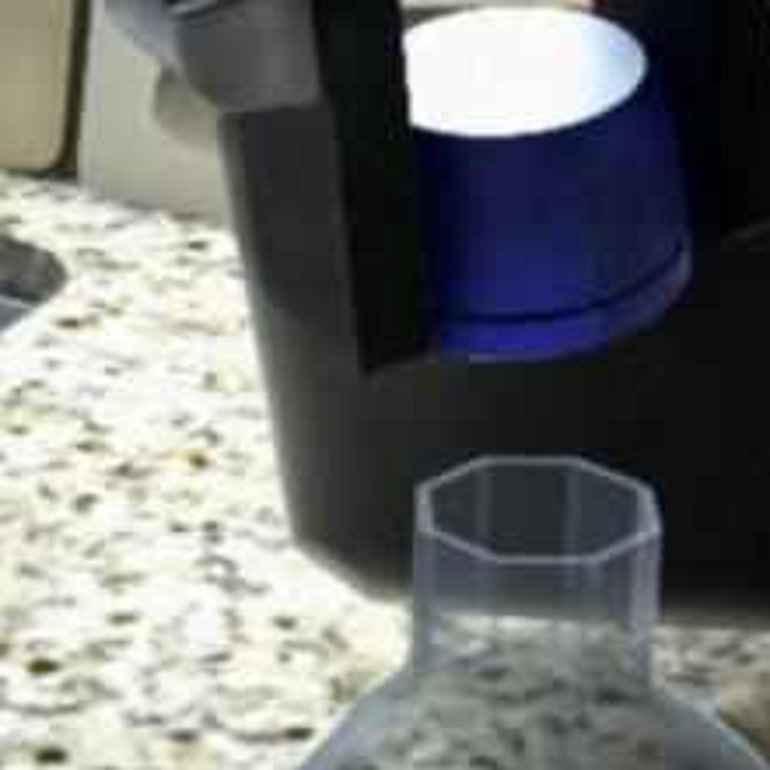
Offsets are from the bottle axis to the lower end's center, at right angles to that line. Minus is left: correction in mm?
3 mm

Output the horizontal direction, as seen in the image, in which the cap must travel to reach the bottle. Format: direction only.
right

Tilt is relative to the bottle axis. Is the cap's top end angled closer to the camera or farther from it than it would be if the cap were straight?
It's angled closer to the camera.

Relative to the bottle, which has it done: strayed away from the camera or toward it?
toward

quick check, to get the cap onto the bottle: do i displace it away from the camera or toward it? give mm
away from the camera, 15 mm

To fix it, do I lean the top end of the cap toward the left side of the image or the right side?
Right side
